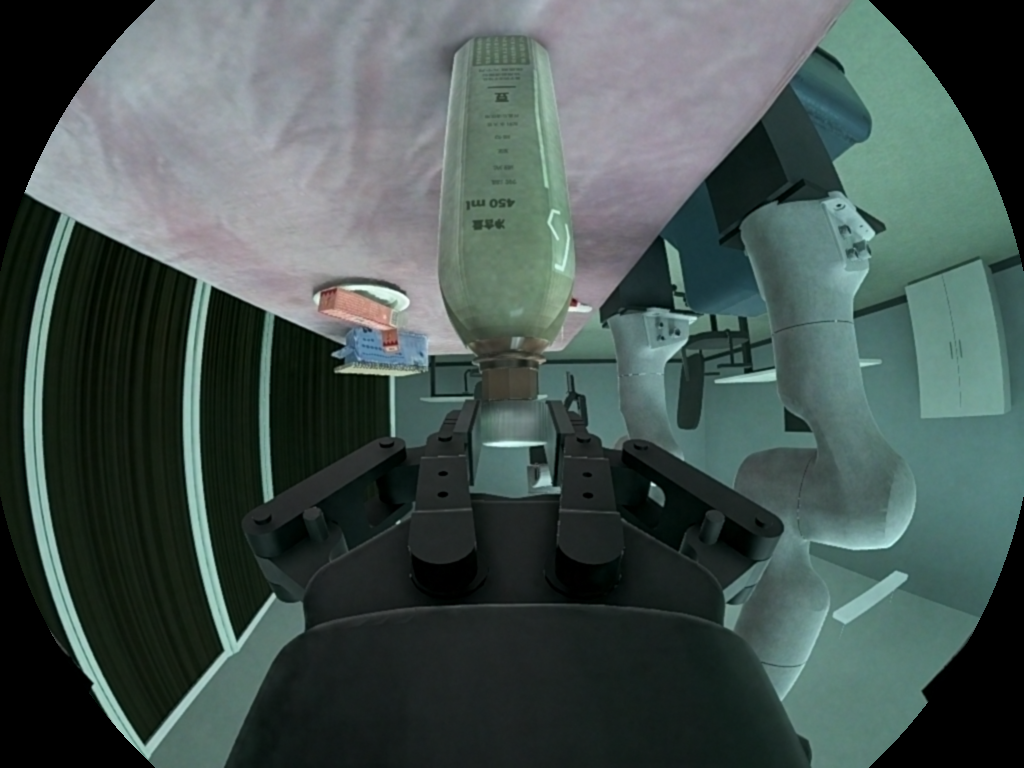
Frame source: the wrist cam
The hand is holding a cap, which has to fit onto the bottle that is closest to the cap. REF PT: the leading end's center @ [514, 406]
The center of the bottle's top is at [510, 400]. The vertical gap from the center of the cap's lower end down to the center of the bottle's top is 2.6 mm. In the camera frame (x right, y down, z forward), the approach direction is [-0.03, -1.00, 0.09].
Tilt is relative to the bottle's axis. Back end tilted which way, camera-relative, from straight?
Toward the camera.
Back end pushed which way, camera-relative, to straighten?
Away from the camera.
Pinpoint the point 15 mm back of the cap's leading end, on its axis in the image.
[514, 441]
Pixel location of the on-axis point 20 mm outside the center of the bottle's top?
[511, 446]
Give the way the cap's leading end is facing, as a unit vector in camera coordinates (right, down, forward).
[-0.01, -0.97, 0.23]
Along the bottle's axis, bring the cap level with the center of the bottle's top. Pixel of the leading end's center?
[514, 400]
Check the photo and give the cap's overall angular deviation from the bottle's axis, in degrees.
9 degrees
